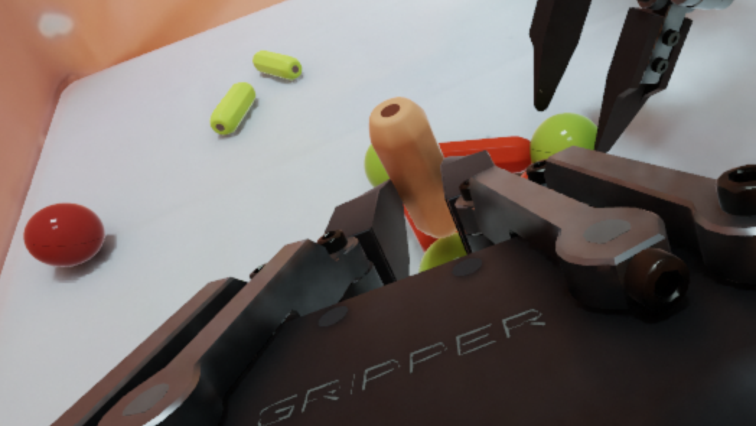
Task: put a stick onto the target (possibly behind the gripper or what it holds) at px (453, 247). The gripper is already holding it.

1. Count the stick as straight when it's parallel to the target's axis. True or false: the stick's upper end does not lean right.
true
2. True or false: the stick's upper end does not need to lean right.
false
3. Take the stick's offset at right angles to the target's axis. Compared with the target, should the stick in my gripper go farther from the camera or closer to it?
It should go closer to the camera.
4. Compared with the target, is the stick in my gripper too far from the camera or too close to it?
It's too far from the camera.
